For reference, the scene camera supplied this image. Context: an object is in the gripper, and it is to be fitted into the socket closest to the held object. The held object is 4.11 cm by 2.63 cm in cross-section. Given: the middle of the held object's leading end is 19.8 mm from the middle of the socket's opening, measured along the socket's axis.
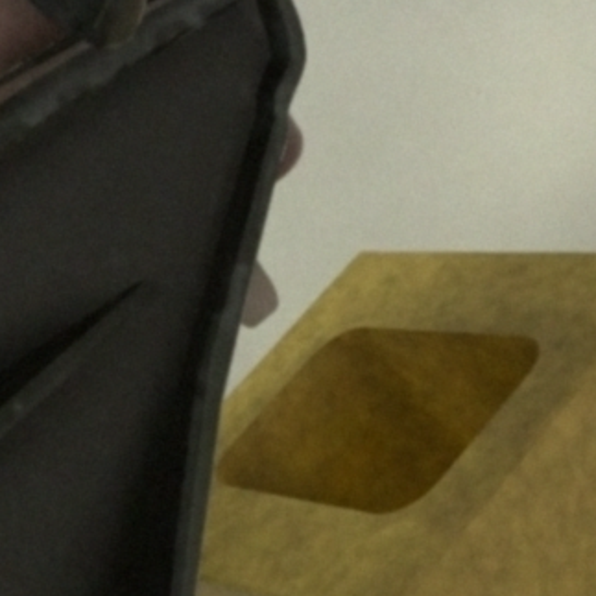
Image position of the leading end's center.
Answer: (243, 310)

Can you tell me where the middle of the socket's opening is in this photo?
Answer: (369, 413)

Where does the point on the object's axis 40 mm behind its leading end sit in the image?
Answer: (50, 31)

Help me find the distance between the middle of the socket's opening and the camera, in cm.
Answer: 23.2 cm

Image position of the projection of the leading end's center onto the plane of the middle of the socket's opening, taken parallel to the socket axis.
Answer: (332, 427)

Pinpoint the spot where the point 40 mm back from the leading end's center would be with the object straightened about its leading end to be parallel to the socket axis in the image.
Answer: (39, 42)

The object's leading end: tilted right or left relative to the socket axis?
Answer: Left

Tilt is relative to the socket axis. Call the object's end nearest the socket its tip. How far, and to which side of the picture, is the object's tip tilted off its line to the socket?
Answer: 2° to the left

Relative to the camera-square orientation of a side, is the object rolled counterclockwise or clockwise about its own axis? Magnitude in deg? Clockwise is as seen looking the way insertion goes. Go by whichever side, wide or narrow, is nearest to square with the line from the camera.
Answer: Counterclockwise, 14°

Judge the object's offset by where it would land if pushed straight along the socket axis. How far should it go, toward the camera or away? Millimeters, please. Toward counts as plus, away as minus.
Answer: +3.1 mm

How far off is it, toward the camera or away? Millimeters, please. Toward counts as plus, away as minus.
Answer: -3.1 mm

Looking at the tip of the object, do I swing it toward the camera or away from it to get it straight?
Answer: Away

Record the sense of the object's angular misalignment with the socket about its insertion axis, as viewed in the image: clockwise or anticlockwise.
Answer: clockwise

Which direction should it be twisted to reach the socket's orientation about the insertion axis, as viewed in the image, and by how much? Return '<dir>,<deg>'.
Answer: counterclockwise,11
